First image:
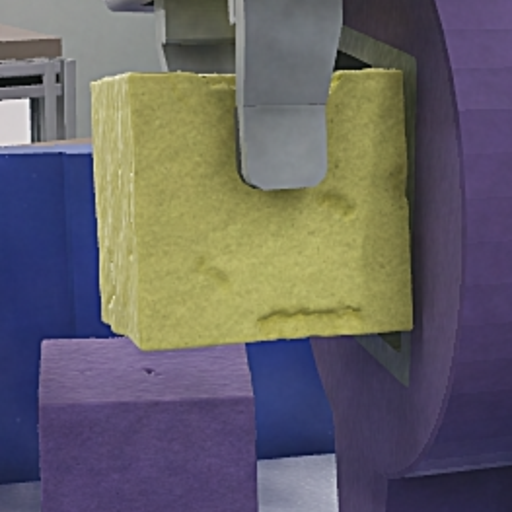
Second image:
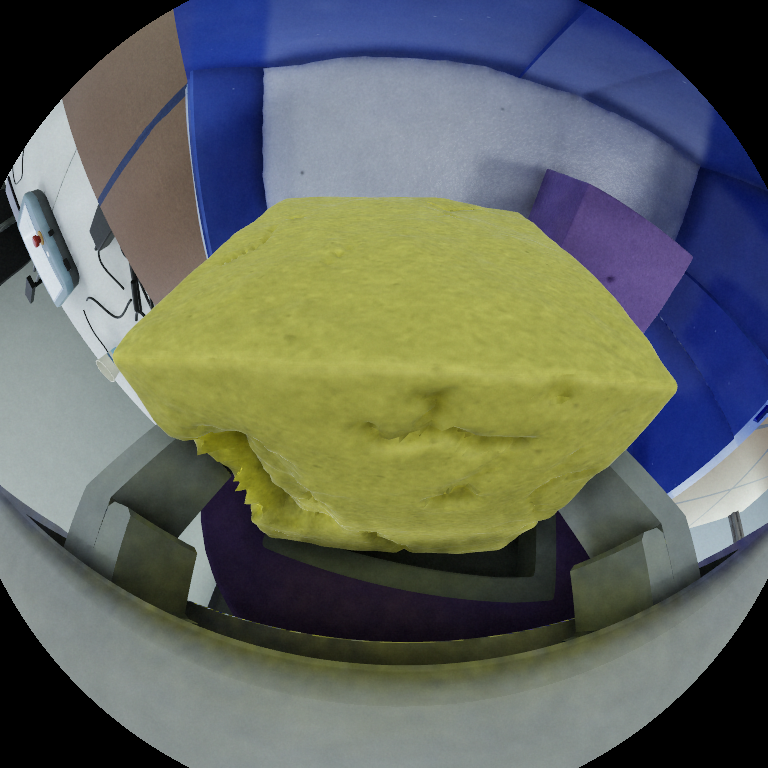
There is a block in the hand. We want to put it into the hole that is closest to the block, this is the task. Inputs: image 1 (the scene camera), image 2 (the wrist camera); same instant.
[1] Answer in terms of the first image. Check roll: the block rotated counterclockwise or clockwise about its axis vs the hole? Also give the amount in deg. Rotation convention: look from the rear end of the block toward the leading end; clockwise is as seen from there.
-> counterclockwise, 10 degrees
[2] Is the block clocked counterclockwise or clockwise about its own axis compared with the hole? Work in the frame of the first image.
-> counterclockwise
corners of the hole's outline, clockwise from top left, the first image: (325, 43), (406, 81), (401, 357), (323, 285)
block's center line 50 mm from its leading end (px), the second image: (401, 297)
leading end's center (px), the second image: (389, 452)
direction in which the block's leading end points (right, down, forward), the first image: [0.93, -0.07, 0.36]
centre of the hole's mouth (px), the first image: (361, 192)
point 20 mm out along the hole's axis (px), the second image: (446, 415)
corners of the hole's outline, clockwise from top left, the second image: (359, 364), (527, 395), (534, 579), (289, 533)
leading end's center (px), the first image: (372, 195)
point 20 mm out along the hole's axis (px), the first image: (283, 196)
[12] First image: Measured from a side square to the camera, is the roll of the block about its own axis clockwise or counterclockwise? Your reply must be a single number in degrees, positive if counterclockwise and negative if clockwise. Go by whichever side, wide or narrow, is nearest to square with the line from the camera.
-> -3
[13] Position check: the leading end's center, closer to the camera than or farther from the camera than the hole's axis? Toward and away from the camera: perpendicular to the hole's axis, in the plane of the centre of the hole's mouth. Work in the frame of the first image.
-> closer
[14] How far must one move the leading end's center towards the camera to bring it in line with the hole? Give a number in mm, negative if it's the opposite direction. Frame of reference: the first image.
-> -13
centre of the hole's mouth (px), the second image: (433, 456)
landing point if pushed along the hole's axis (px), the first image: (377, 195)
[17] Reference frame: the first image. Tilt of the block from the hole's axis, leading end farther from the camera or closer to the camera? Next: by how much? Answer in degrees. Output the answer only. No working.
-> 0 degrees
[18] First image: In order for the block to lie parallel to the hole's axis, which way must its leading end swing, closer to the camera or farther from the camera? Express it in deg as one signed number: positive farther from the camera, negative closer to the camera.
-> 0
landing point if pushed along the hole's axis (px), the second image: (389, 454)
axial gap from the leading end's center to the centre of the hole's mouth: 1 mm
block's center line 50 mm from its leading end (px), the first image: (166, 205)
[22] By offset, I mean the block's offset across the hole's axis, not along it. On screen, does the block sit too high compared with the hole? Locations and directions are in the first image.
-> No
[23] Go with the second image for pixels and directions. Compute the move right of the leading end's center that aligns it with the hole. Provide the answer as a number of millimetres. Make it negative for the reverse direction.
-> 13
